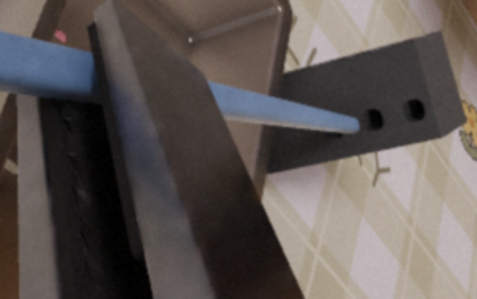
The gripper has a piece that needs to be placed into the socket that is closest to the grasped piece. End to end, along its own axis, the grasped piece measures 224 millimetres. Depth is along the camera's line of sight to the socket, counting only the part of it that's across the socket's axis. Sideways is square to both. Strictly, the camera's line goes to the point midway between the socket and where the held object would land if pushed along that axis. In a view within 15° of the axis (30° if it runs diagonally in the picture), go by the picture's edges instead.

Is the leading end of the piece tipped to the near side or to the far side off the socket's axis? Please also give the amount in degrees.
Far side, 16°

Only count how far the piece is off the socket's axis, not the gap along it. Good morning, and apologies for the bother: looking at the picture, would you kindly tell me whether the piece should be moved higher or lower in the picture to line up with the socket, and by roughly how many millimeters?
Lower, by 1.2 mm

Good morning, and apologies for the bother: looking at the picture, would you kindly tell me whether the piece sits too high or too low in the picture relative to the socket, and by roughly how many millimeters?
Too high, by 1.2 mm

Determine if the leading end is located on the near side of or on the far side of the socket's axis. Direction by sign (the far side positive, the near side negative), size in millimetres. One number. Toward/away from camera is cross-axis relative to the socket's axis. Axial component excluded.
+2.2

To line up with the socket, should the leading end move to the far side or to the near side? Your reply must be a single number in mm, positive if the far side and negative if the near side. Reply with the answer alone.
-2.2
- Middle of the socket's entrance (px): (372, 119)
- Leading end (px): (352, 125)
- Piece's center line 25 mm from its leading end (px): (331, 121)
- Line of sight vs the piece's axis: 15°
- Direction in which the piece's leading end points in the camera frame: [0.29, 0.16, 0.94]
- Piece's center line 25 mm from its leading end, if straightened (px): (316, 143)
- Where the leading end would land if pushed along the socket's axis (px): (365, 119)
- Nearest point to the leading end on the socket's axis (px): (359, 126)
